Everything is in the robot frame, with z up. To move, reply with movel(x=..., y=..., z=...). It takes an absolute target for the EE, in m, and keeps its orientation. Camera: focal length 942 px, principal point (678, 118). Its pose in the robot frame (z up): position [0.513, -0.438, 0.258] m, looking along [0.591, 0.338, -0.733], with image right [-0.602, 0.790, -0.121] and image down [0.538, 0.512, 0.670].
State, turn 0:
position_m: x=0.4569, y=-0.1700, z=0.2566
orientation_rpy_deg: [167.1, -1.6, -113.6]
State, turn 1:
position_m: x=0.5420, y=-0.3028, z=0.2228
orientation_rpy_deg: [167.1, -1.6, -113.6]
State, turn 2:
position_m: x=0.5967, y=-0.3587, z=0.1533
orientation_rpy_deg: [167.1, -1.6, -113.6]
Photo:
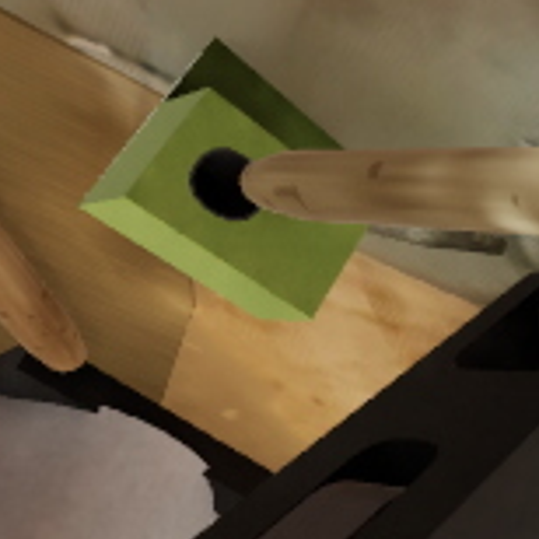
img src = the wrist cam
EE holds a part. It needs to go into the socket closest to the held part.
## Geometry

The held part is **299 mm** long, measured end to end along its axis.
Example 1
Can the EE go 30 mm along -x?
movel(x=0.5667, y=-0.3587, z=0.1533)

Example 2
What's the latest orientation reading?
[167.1, -1.6, -113.6]

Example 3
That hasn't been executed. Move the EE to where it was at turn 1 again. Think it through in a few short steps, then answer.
Now at x=0.5967, y=-0.3587, z=0.1533
Move by x=-0.0547, y=0.0559, z=0.0695
x: 0.5967 - 0.0547 = 0.5420
y: -0.3587 + 0.0559 = -0.3028
z: 0.1533 + 0.0695 = 0.2228
Final answer: movel(x=0.5420, y=-0.3028, z=0.2228)

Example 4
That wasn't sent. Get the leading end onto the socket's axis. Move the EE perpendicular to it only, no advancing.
movel(x=0.5960, y=-0.3552, z=0.1473)
